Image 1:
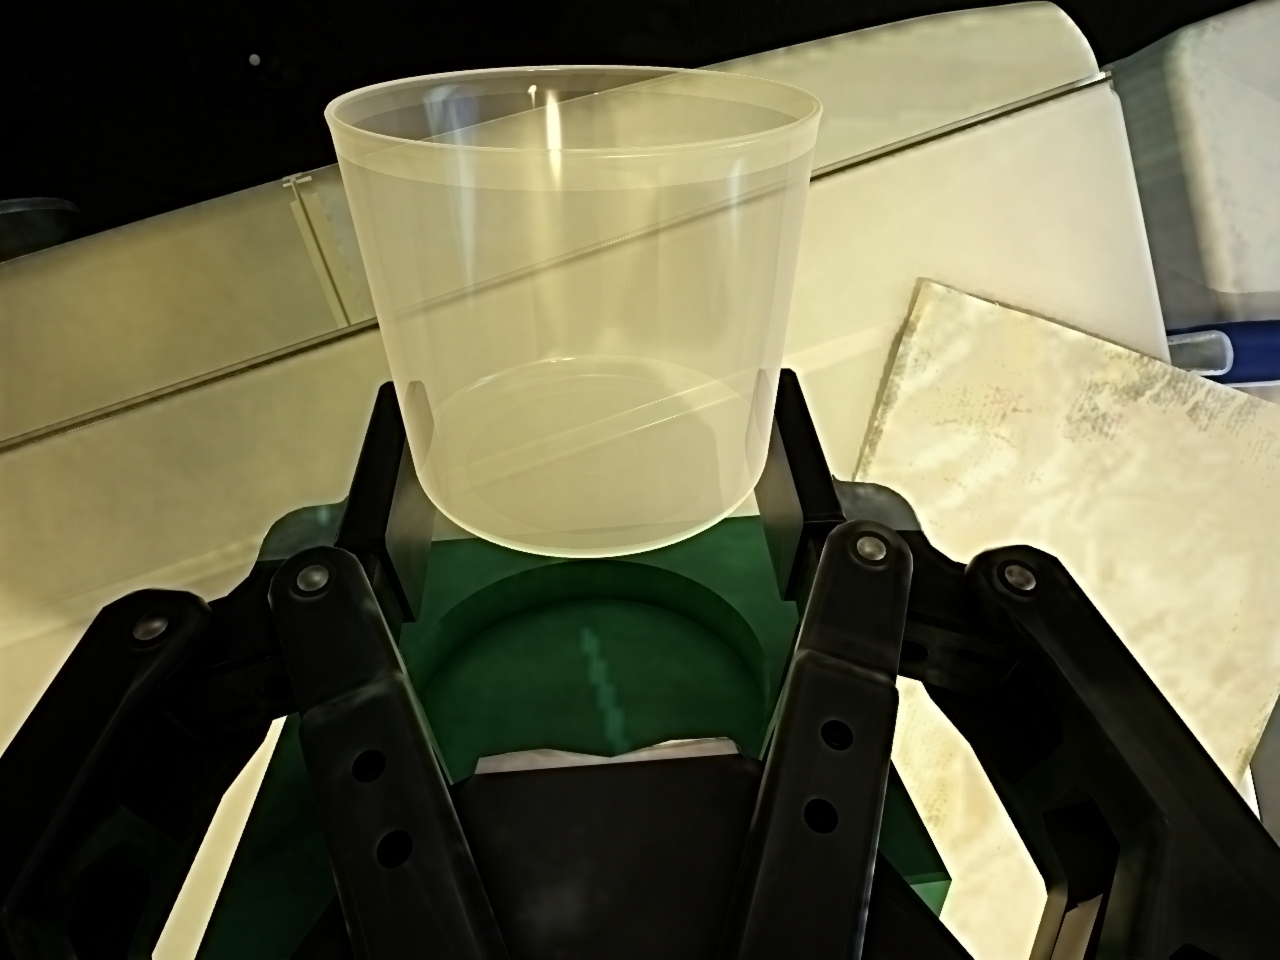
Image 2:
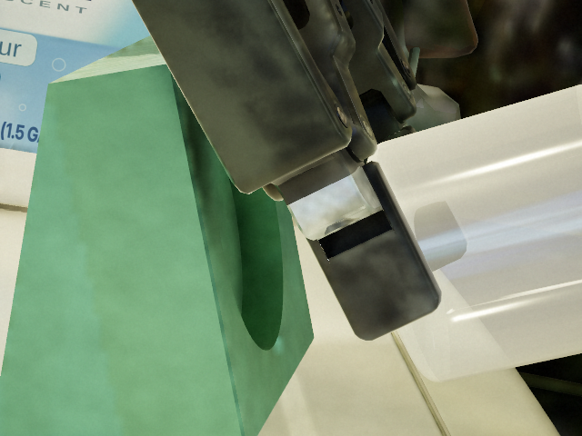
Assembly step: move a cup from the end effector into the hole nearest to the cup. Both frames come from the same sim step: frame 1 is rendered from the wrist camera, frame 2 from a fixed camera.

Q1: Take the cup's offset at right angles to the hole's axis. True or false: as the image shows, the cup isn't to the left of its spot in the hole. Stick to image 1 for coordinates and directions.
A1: True
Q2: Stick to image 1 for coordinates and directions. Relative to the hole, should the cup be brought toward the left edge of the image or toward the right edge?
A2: It should be brought toward the left edge.
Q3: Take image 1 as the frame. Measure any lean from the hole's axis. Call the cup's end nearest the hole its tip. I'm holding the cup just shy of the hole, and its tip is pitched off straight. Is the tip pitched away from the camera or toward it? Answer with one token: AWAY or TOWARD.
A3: AWAY
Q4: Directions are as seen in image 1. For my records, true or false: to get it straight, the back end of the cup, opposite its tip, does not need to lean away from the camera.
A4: False
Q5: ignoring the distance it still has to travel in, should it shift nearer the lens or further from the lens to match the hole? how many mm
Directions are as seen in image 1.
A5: nearer the lens, 16.6 mm
